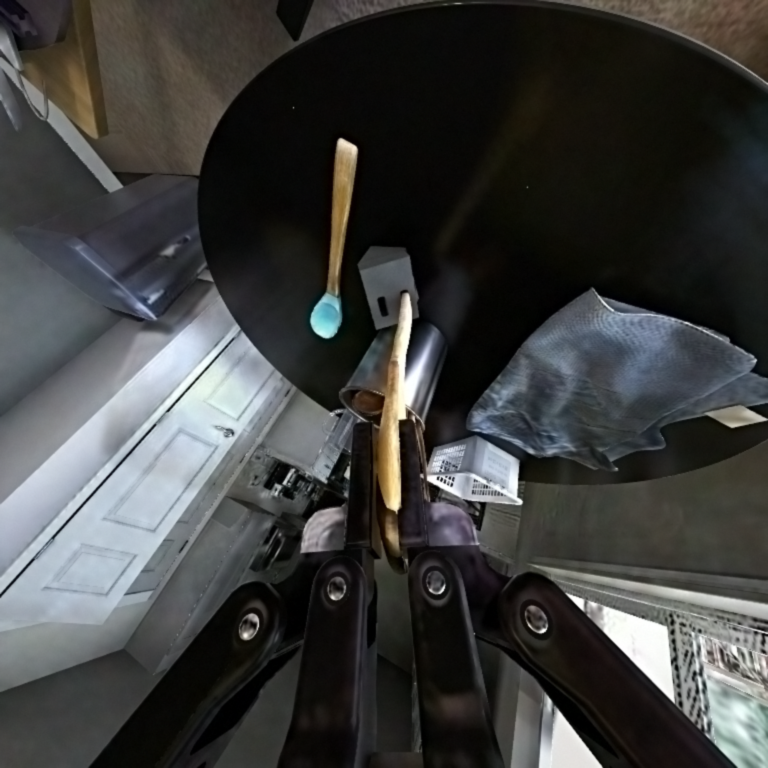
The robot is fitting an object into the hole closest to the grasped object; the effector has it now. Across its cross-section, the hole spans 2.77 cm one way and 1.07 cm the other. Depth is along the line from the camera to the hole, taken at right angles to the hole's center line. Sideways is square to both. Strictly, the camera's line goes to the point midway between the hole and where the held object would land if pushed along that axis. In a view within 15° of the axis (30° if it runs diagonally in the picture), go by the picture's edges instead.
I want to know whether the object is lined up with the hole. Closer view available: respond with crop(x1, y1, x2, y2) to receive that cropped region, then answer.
crop(360, 240, 460, 340)
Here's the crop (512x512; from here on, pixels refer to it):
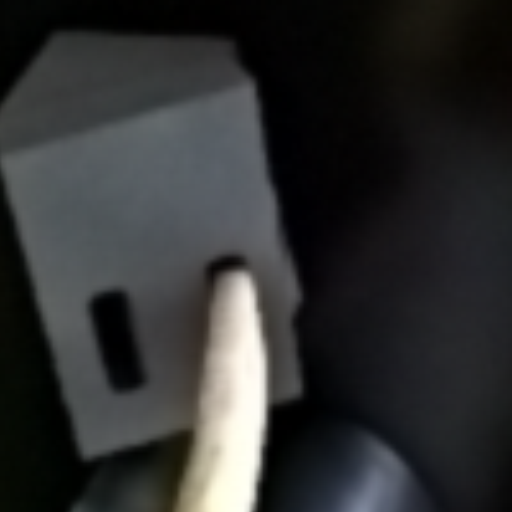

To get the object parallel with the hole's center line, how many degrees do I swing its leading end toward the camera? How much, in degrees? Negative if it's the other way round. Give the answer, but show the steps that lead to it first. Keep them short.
Leading end at x=240, y=321
50 mm back along its center line: x=234, y=377
If it were straight, that would be at x=291, y=403
The difference has a component of 49.2 px toward the camera
At about 4.08 px/mm, that's 49.2 / 4.08 = 12.1 mm
Its tail end leans asin(12.1 / 50) = 14° that way, so its leading end points away from the camera
=> +14

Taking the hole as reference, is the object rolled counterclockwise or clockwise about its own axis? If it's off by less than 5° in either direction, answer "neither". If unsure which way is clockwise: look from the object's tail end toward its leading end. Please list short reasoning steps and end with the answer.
Across its leading end, its midline runs from x=223, y=325 to x=256, y=318
Matched to the hole, that would run from x=223, y=325 to x=256, y=318
So it's rolled about 0°
=> neither

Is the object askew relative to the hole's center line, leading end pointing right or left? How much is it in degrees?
Right, 8°
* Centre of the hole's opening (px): x=234, y=308
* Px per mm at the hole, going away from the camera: 3.7
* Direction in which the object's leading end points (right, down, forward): [0.10, -0.51, 0.85]
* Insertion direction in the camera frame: [-0.15, -0.61, 0.78]

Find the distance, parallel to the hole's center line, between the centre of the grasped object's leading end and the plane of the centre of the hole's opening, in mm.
Can't tell exactly at this size: probably 0 to 19 mm. A closer look would help.
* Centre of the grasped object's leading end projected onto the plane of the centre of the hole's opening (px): x=232, y=309
